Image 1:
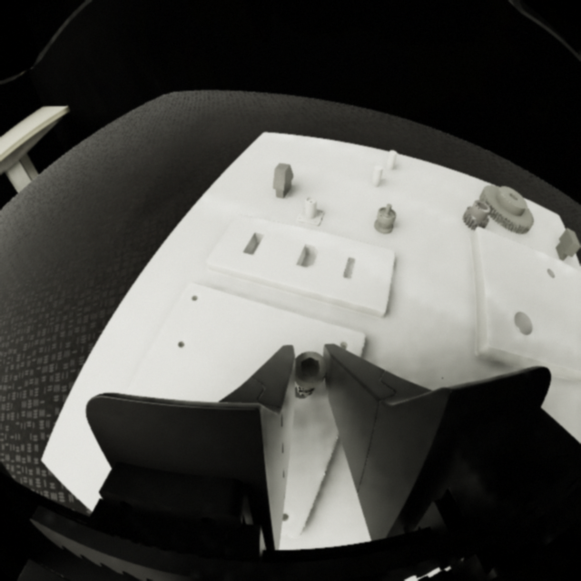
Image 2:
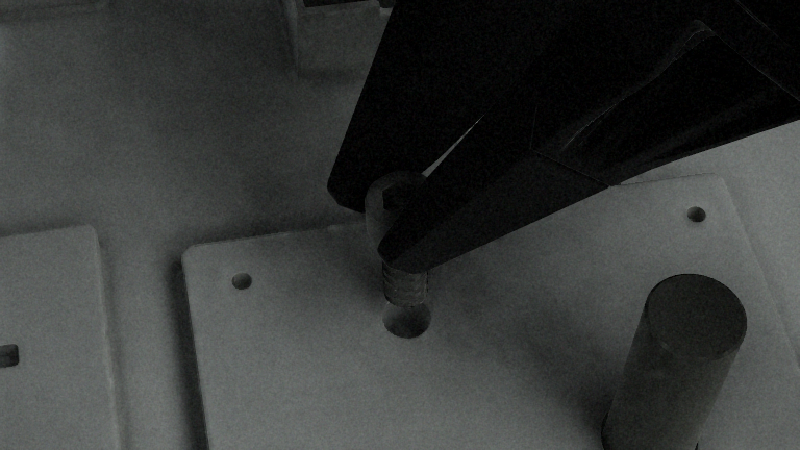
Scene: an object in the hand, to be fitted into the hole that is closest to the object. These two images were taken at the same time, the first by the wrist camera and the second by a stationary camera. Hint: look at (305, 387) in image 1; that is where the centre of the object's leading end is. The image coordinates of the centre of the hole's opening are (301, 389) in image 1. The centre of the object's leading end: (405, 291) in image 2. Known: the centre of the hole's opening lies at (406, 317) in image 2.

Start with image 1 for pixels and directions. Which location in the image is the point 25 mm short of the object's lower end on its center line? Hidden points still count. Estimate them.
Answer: (309, 369)
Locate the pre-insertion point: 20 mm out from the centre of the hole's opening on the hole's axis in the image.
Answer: (301, 378)
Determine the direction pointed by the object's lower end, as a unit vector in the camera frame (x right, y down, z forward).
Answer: [-0.02, 0.59, 0.81]
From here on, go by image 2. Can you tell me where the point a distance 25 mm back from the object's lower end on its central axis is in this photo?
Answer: (402, 209)
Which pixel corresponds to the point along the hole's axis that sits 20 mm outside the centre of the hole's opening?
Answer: (411, 257)
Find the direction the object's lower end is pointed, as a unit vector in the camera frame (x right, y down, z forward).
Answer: [0.02, 0.59, 0.81]
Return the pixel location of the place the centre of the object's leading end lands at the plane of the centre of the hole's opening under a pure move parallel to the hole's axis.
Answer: (404, 309)
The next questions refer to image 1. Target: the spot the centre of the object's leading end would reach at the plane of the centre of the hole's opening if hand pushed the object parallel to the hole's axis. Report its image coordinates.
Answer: (305, 390)
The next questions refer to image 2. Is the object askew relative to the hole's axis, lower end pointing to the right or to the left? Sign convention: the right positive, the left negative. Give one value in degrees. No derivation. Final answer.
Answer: 4
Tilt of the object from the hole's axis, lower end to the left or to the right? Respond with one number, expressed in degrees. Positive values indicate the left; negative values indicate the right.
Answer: -4
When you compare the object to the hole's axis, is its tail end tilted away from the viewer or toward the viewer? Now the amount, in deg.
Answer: away, 1 degree
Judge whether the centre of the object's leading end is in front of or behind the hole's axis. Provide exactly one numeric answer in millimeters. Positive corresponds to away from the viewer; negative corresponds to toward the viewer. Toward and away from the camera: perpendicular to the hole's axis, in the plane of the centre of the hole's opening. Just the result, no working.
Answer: 1.7
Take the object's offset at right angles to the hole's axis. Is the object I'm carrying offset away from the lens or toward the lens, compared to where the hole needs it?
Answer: It's offset away from the lens.
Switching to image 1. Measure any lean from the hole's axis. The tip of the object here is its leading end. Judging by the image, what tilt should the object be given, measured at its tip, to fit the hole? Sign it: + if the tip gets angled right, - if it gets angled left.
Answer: 3°
